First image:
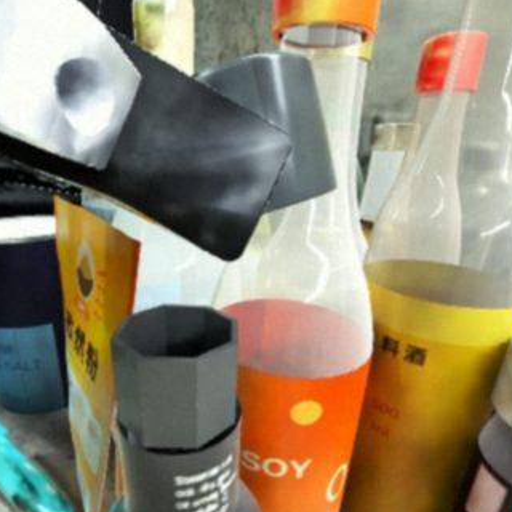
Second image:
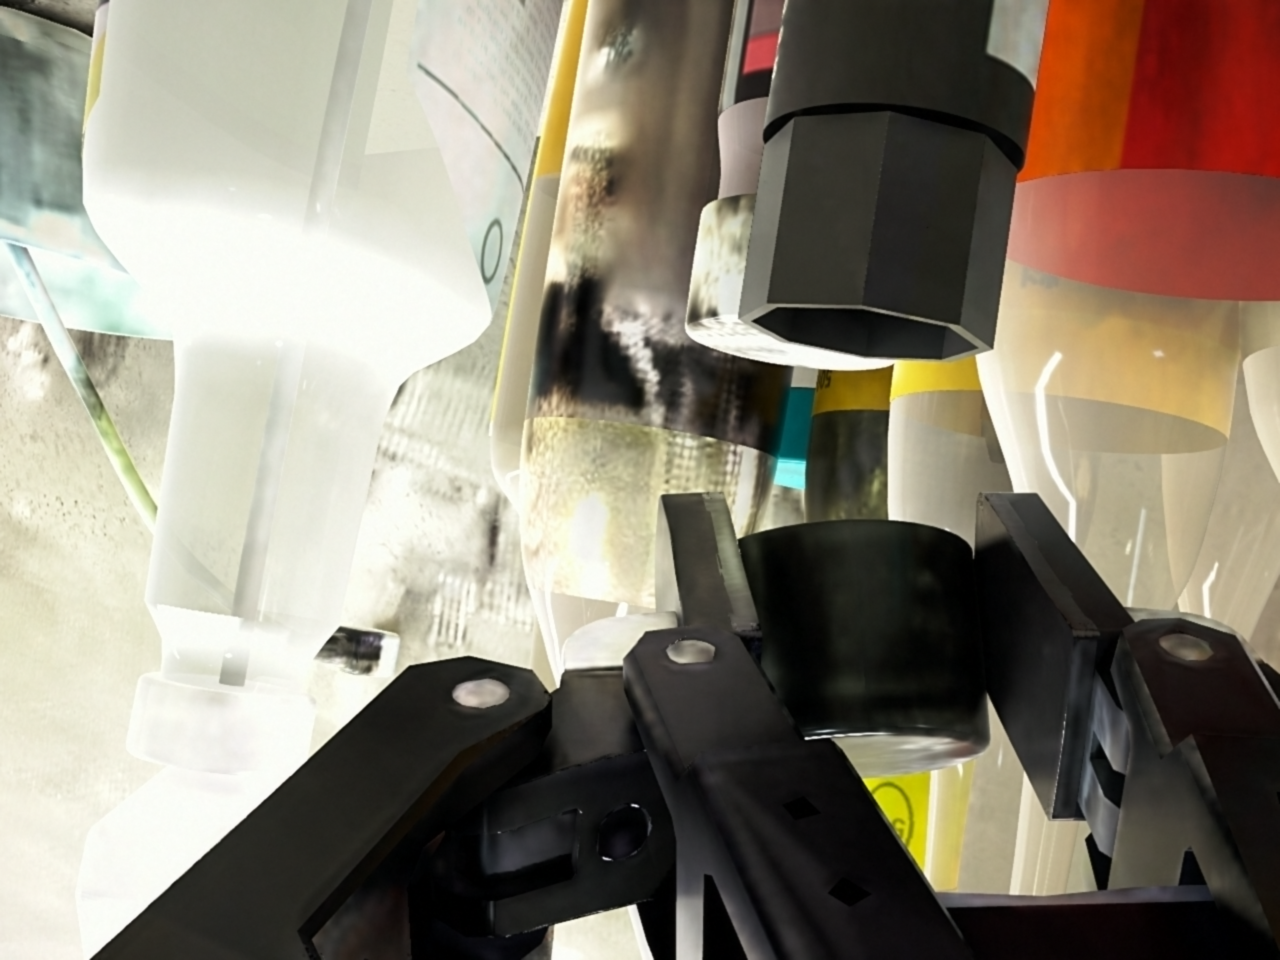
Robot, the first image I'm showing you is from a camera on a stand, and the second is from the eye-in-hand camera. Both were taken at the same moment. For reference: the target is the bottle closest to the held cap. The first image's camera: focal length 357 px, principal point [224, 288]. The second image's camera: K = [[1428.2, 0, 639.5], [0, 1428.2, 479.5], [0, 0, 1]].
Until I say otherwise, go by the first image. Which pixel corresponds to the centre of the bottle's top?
[177, 328]
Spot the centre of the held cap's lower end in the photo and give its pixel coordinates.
[257, 211]
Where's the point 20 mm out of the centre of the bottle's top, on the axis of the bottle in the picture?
[175, 239]
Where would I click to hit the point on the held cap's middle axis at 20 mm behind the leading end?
[232, 113]
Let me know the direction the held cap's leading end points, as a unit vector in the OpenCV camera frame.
[0.27, 0.94, 0.22]
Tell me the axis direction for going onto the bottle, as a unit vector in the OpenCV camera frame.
[-0.02, 0.94, 0.35]
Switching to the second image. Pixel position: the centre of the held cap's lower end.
[835, 561]
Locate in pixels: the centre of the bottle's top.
[862, 334]
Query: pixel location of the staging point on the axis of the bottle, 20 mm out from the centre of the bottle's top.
[837, 509]
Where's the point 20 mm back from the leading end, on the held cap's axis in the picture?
[849, 722]
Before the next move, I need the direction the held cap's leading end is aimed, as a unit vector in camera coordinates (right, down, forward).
[-0.03, -0.94, 0.34]
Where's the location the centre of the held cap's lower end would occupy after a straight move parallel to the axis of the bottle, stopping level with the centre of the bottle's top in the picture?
[863, 364]
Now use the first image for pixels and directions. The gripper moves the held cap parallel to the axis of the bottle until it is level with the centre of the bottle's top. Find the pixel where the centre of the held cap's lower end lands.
[252, 317]
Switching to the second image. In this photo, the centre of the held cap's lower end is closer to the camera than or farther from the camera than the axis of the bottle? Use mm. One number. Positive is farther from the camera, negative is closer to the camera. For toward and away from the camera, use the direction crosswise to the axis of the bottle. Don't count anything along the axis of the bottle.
18
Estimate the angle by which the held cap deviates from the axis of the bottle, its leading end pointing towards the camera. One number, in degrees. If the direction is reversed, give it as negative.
-14
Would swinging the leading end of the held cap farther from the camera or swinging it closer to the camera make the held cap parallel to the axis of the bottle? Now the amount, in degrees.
closer, 14°
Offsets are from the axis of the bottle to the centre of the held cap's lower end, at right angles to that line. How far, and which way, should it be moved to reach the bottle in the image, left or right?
1 mm left
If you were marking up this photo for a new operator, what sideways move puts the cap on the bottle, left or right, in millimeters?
Left, 1 mm
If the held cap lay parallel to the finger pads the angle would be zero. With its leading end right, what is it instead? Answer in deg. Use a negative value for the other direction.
-1
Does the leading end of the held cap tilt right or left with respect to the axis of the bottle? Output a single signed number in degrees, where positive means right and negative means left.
-12
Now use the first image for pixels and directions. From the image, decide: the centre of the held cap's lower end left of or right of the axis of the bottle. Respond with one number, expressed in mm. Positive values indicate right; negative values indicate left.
17
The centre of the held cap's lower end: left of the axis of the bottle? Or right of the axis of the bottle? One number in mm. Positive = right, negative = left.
17
